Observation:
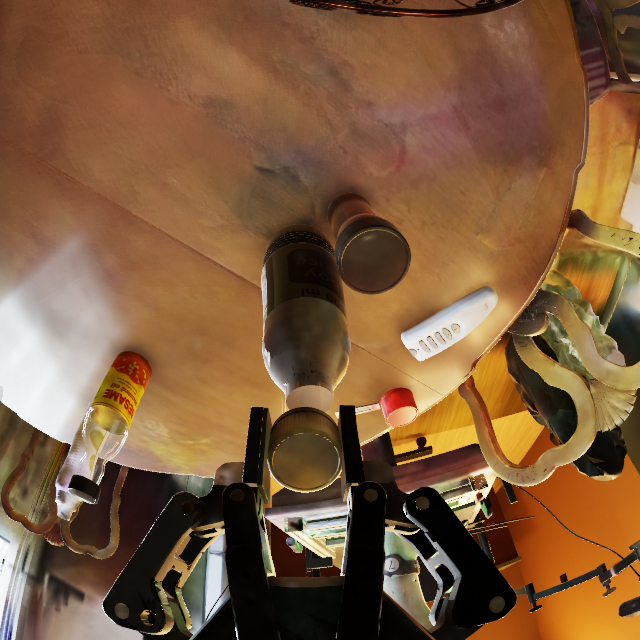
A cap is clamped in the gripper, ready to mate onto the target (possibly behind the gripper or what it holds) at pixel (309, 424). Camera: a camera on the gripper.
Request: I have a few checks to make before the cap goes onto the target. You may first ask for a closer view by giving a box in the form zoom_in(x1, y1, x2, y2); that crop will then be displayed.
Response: zoom_in(230, 350, 370, 490)
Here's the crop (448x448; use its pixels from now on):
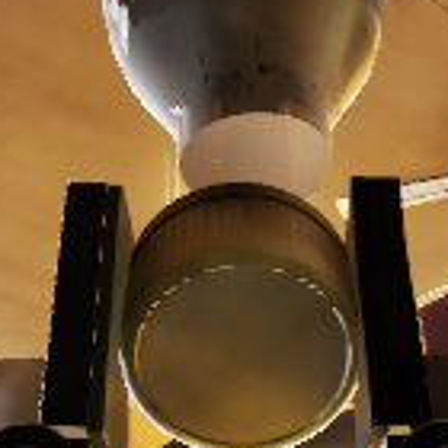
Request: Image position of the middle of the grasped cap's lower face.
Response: (239, 287)
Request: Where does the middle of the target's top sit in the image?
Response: (254, 236)
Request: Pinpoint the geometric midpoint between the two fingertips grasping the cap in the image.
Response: (238, 218)
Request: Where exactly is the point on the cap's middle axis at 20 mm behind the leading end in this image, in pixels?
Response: (242, 358)
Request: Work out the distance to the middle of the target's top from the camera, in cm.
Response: 15.7 cm
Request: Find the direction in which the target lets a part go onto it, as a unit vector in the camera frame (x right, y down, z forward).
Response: [-0.07, -0.58, 0.81]
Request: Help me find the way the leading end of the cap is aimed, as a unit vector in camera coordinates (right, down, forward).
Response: [-0.06, -0.11, 0.99]
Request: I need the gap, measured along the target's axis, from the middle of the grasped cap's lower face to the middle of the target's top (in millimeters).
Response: 9 mm
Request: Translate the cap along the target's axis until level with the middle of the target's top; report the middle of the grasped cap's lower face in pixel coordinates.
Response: (236, 238)
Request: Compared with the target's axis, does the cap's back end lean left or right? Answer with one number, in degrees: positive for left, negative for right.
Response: 0
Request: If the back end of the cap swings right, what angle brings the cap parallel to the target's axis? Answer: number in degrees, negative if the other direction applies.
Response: 0
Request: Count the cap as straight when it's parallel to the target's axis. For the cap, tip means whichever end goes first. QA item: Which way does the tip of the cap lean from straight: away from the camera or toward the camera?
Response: The tip leans 29° away from the camera.
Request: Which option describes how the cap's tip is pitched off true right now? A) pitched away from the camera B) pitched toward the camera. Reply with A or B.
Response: A
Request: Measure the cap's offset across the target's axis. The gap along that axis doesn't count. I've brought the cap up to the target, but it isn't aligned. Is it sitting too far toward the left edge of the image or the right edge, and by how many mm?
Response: The left edge, 3 mm
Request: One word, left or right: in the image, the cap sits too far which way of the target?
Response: left
